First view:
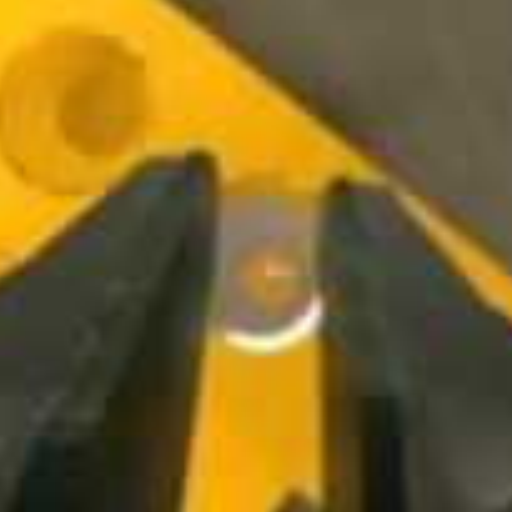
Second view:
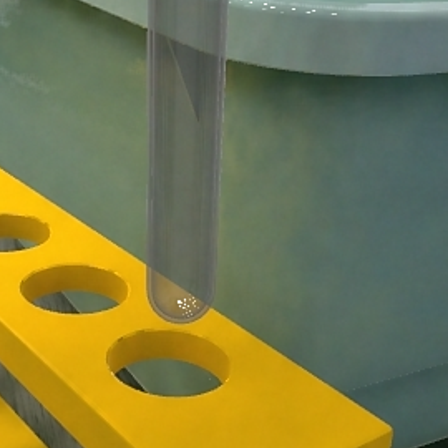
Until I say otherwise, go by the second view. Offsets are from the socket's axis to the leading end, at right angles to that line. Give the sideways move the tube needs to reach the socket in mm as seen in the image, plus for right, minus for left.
-1.2 mm
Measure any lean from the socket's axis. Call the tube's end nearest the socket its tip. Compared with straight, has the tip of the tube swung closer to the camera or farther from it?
closer
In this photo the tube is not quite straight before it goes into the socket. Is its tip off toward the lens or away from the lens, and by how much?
Toward the lens, 5.8°
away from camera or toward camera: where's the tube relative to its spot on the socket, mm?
toward camera, 1.7 mm
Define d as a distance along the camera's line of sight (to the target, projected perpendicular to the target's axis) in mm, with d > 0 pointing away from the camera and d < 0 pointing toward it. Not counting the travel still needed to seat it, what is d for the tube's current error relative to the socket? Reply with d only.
-1.7
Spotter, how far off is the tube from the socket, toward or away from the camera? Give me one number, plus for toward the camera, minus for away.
+1.7 mm
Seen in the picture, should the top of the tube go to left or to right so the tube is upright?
right
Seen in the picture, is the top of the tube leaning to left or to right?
left
